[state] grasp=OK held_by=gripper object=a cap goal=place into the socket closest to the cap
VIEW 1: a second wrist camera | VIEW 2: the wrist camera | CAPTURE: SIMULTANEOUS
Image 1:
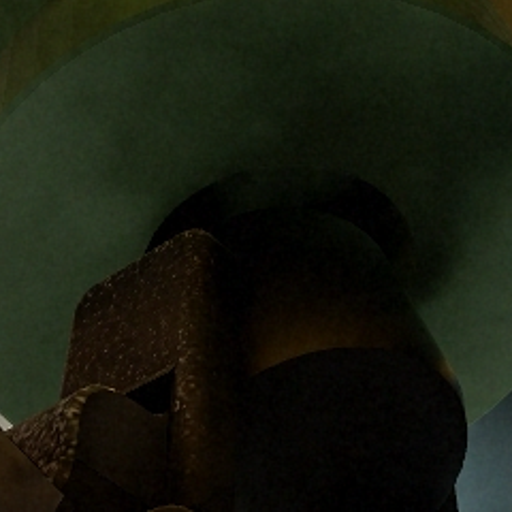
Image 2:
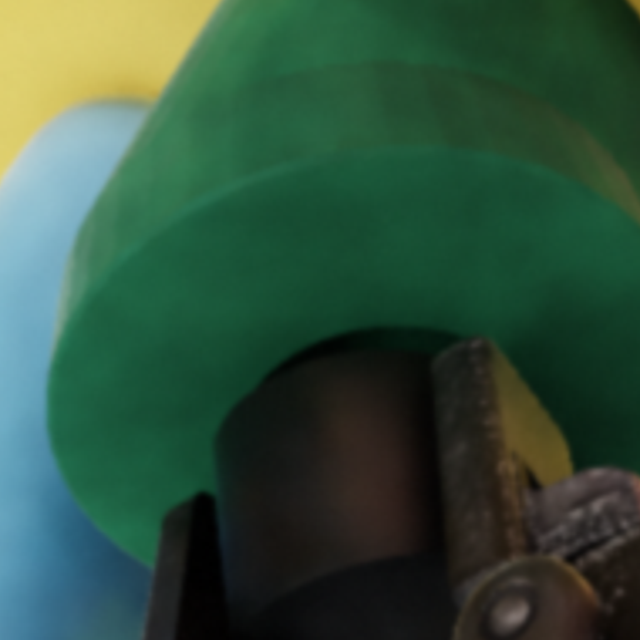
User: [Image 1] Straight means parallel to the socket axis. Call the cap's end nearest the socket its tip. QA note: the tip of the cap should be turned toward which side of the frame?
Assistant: Right
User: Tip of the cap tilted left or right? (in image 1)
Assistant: Left
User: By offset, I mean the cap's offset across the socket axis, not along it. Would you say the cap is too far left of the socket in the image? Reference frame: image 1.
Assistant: Yes
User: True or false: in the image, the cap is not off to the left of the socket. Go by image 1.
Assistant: False
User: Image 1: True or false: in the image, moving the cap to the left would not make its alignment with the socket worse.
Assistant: False
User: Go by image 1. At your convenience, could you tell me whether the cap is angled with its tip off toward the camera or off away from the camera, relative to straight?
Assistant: Away
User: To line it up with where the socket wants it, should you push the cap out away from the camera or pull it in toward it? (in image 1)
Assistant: Pull in
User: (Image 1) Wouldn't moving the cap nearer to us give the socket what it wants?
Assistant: Yes
